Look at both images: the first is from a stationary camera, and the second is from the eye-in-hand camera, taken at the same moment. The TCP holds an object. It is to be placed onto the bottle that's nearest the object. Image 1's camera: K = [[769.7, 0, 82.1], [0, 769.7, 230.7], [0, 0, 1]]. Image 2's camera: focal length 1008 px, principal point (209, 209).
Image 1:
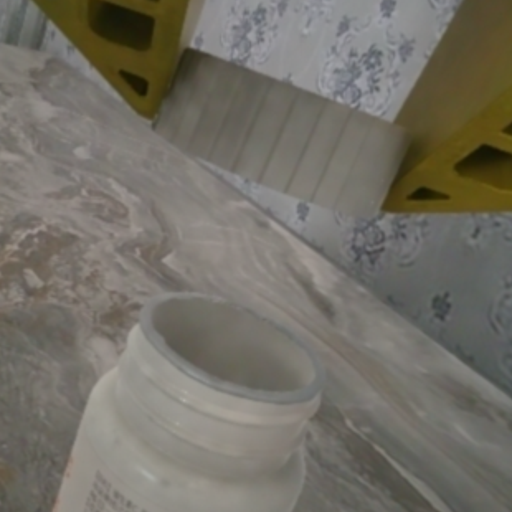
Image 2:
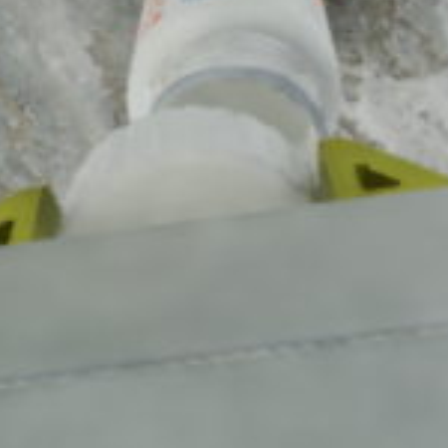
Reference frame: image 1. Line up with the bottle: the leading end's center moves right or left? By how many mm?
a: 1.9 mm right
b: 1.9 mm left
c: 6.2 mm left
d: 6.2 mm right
d
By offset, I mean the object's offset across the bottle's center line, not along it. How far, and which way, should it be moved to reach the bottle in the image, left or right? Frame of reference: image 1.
6.2 mm right
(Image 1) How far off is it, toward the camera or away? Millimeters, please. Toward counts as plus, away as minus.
-4.0 mm
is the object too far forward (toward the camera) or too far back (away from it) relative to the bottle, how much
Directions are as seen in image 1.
too far back, 4.0 mm
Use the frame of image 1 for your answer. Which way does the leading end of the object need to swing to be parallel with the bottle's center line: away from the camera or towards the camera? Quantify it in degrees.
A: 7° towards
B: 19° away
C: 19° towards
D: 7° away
D
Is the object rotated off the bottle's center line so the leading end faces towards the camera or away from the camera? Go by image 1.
towards
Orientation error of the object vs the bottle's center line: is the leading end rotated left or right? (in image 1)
left
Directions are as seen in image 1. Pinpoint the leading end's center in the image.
(260, 169)
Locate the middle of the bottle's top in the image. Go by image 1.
(232, 339)
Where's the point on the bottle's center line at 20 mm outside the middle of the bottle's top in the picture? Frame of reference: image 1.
(271, 243)
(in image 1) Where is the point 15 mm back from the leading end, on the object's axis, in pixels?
(296, 88)
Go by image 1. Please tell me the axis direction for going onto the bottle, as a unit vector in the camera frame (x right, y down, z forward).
[-0.26, 0.89, 0.36]
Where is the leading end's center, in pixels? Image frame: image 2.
(195, 230)
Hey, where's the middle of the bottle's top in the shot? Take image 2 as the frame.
(234, 153)
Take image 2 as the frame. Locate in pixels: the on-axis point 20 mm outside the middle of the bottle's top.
(235, 212)
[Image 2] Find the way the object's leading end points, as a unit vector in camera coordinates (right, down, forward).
[-0.02, -0.43, 0.90]
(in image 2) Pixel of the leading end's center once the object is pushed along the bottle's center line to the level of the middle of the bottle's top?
(200, 135)
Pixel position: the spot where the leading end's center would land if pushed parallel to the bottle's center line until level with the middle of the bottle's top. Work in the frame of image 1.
(204, 318)
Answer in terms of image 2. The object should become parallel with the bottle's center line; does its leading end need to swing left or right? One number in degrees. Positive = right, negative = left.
+2
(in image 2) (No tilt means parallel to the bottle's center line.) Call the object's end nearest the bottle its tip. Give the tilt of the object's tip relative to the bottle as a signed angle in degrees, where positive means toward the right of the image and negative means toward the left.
-2°
